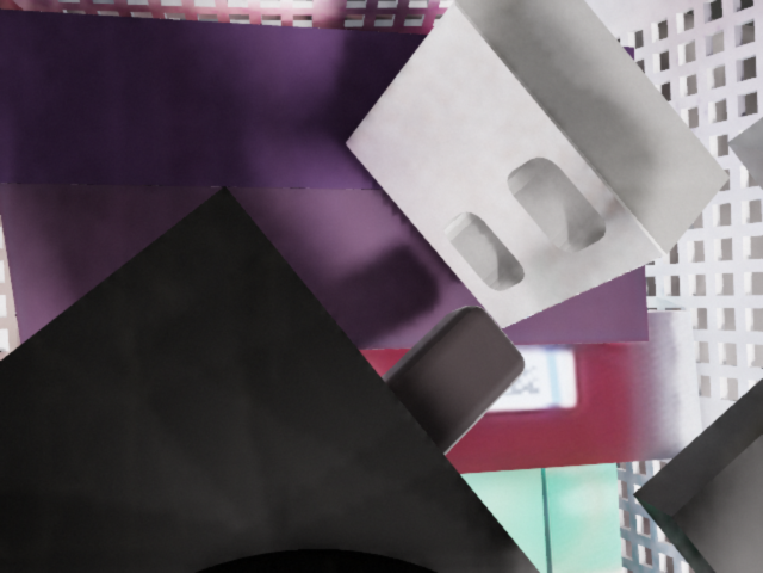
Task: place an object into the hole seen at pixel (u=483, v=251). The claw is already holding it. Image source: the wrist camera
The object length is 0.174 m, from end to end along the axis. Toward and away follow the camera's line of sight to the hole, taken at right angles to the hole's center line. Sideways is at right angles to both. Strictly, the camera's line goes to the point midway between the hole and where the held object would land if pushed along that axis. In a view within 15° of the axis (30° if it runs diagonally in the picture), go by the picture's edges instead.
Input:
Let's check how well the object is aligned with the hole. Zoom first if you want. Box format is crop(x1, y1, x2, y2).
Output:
crop(360, 130, 700, 470)
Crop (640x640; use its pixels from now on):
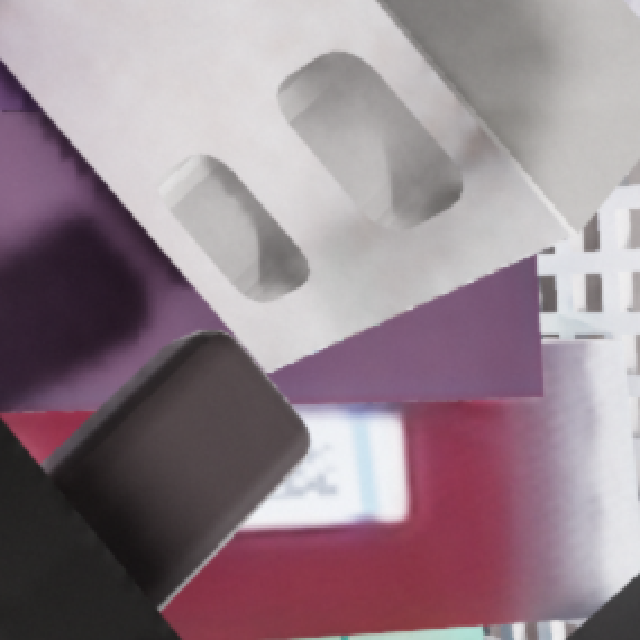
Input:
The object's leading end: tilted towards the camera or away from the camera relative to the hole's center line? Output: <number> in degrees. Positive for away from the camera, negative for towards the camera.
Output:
-2
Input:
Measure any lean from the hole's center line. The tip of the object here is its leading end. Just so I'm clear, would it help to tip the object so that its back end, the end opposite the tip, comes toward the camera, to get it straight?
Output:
Yes
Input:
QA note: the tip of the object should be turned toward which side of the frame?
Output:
Left
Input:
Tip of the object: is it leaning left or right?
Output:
Right.
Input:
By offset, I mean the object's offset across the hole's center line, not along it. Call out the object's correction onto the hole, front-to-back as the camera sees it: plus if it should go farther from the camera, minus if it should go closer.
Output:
-6 mm
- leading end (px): [251, 385]
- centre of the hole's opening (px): [231, 228]
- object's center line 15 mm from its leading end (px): [183, 451]
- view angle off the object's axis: 59°
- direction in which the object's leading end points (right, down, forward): [0.68, -0.57, 0.46]
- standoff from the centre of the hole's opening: 13 mm
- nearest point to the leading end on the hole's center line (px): [178, 280]
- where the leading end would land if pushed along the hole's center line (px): [301, 331]
